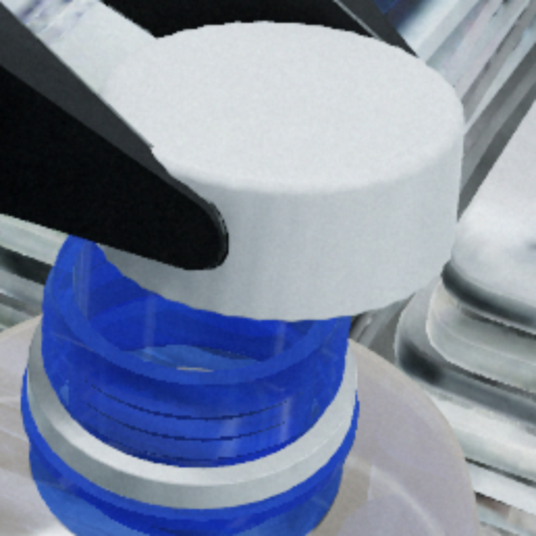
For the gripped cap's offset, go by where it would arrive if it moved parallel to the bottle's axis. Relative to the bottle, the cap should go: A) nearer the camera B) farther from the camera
A
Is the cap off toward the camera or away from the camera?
away from the camera
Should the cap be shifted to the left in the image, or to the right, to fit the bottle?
It should be shifted to the left.
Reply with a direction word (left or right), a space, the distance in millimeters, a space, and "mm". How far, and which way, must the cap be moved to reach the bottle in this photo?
left 7.0 mm
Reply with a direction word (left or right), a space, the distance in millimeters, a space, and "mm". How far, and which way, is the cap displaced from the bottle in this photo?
right 7.0 mm
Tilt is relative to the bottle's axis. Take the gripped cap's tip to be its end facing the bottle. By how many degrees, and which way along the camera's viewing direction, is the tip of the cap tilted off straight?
12° toward the camera
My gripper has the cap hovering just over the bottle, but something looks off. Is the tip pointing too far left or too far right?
Too far right.
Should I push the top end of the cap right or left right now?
Right
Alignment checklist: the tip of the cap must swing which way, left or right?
left
